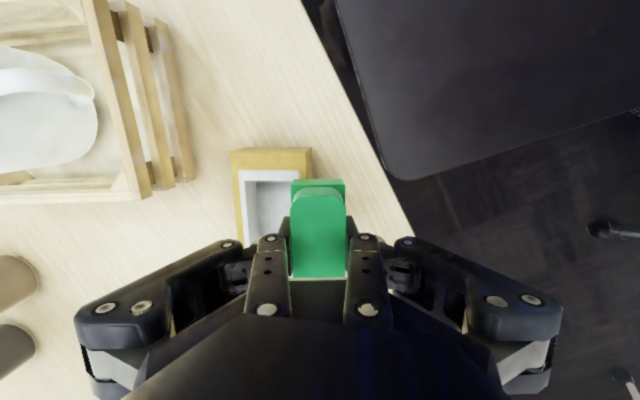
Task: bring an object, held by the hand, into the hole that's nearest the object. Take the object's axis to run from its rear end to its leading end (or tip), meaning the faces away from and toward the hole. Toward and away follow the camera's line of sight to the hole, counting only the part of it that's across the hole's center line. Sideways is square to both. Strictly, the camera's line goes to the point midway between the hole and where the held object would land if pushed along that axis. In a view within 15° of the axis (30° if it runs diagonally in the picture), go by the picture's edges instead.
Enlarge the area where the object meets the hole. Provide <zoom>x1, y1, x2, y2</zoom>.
<zoom>180, 100, 450, 370</zoom>
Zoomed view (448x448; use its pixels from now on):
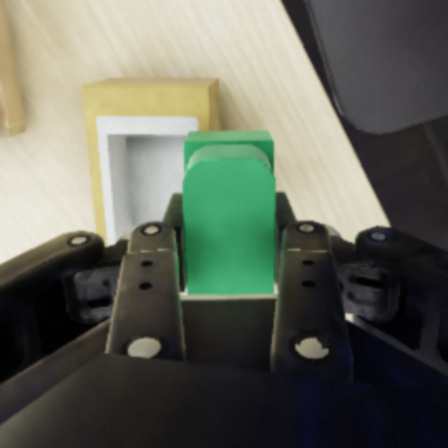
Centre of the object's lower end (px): (229, 208)
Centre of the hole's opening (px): (151, 210)
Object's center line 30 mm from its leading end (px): (230, 239)
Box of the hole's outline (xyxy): [106, 133, 193, 281]
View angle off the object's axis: 20.3 degrees
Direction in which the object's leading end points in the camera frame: [-0.01, -0.25, 0.97]
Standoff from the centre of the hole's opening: 0.4 cm
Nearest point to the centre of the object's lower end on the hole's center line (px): (149, 214)
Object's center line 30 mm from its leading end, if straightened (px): (222, 241)
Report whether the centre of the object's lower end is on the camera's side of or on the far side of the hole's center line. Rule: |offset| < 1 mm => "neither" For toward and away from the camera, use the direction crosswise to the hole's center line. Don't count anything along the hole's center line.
Camera's side
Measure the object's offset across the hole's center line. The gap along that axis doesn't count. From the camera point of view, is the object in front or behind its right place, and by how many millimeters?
In front, 17 mm
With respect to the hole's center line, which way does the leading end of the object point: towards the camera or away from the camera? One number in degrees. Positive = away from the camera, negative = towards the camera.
3.2
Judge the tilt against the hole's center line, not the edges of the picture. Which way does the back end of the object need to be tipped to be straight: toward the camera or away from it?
The back end needs to be tipped away from the camera.
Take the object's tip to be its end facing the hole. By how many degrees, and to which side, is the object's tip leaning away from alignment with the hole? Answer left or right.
3.8 degrees, left
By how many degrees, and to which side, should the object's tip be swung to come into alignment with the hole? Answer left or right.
3.8 degrees, right
